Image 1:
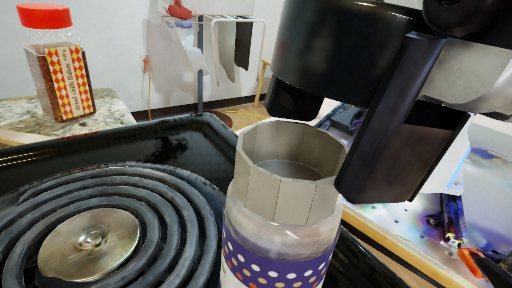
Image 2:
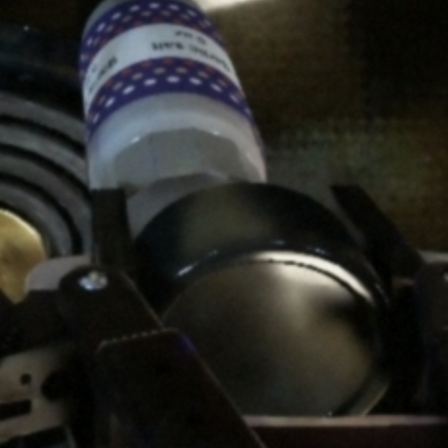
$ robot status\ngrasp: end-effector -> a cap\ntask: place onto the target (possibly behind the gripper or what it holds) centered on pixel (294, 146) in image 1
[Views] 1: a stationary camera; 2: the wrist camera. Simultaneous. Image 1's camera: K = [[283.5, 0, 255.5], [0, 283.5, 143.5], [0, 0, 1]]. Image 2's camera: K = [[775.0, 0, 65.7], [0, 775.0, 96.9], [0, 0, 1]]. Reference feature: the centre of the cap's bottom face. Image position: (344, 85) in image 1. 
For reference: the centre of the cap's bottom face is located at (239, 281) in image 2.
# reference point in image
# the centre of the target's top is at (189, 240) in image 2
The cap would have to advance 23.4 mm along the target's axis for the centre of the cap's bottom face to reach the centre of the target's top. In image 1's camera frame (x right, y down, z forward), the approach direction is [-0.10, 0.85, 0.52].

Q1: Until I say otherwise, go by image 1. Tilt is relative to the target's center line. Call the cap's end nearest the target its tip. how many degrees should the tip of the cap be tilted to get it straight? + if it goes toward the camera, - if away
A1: -4°

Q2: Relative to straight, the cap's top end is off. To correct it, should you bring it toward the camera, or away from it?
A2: toward

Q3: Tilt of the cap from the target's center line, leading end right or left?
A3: Left

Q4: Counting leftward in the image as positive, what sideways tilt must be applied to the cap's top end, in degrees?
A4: 5°
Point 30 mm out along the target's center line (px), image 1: (312, 56)
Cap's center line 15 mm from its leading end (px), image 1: (363, 31)
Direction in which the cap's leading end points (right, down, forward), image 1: [-0.19, 0.86, 0.47]
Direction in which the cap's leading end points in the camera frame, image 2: [0.01, -0.38, 0.93]
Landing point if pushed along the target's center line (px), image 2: (218, 208)
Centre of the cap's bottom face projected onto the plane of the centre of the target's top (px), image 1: (325, 153)

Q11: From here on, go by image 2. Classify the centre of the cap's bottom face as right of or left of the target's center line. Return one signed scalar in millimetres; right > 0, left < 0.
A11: +8
